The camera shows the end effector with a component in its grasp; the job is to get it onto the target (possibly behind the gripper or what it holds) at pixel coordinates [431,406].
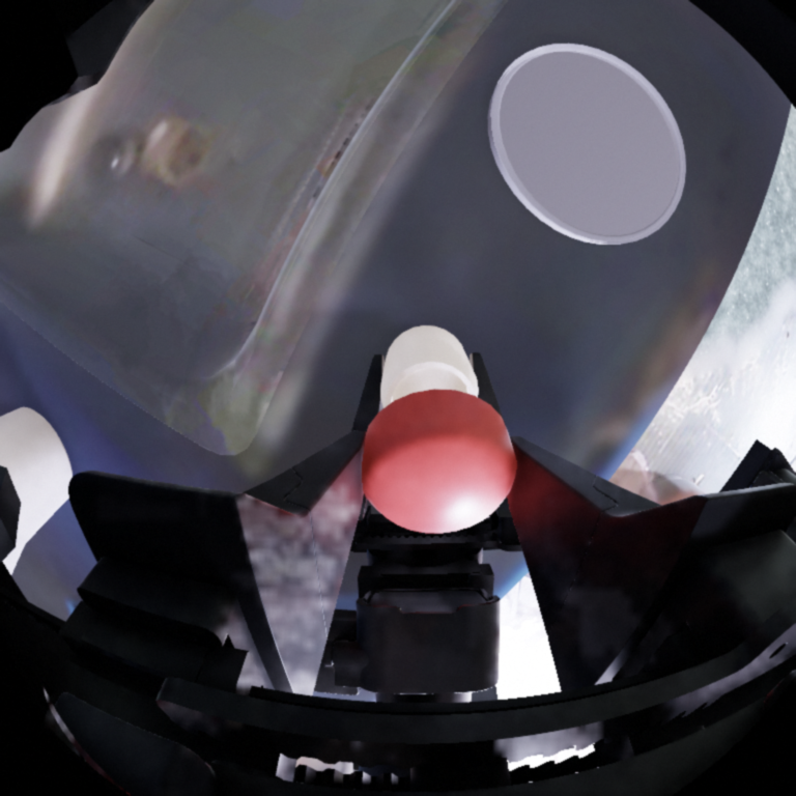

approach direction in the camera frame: [0.04, -0.34, 0.94]
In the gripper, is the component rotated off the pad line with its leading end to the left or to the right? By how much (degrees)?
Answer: 1° left
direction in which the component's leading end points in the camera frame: [0.02, -0.56, 0.83]
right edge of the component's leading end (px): (508, 442)
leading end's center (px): (436, 450)
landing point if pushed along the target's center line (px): (431, 406)
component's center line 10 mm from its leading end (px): (438, 475)
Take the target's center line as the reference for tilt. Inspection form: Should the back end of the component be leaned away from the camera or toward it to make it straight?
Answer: The back end should be leaned 14° toward the camera.
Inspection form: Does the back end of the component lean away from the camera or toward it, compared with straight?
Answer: The back end leans 14° away from the camera.
